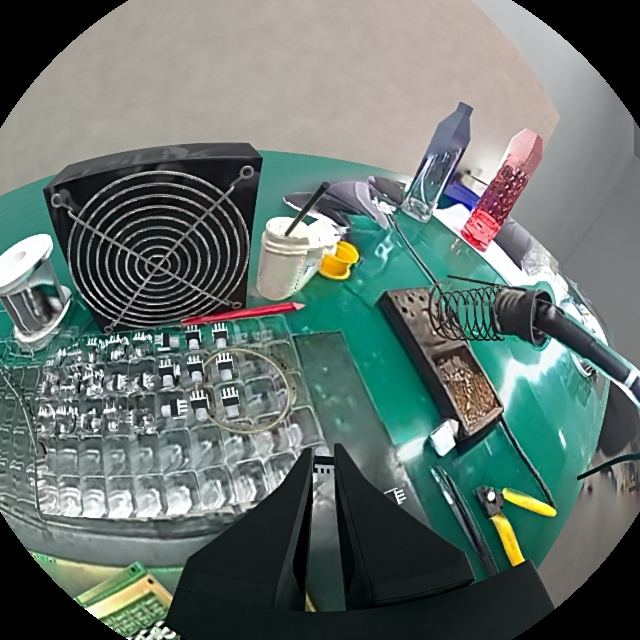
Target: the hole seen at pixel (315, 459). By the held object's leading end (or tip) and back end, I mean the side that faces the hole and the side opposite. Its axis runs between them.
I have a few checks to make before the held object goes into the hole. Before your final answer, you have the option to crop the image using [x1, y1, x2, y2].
[240, 410, 370, 540]
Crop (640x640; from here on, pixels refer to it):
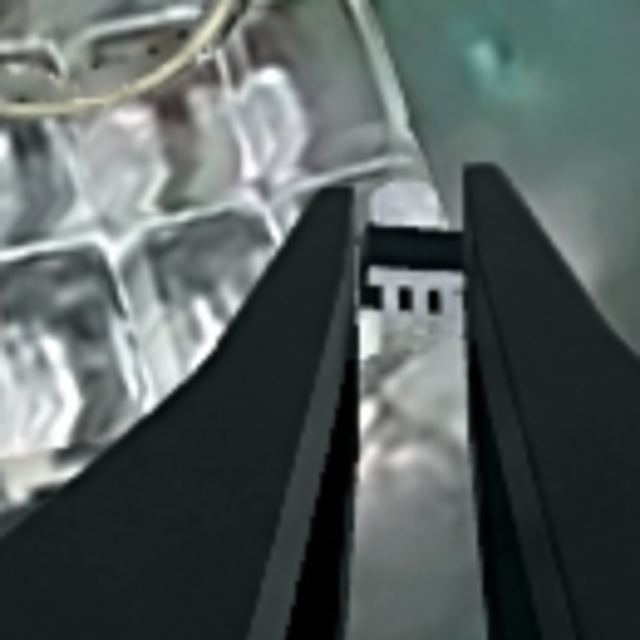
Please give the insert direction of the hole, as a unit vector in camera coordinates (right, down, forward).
[-0.25, 0.63, 0.73]
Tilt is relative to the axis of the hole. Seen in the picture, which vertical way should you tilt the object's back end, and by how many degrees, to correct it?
Down, 16°
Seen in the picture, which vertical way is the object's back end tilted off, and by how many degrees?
Up, 16°
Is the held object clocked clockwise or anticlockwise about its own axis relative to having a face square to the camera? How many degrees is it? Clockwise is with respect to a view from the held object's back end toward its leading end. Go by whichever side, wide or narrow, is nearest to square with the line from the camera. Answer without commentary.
28° anticlockwise
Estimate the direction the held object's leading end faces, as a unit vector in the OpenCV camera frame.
[-0.22, 0.82, 0.53]
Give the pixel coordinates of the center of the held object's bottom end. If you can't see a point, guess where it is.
[395, 290]
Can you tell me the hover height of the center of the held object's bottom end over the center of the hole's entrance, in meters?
0.0263
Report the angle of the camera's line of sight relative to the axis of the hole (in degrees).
17
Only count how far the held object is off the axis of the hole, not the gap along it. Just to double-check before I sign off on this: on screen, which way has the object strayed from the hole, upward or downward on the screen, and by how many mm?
Downward, 8.9 mm
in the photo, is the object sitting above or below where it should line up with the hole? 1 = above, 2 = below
2
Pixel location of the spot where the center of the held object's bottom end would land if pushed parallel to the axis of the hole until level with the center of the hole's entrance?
[336, 317]
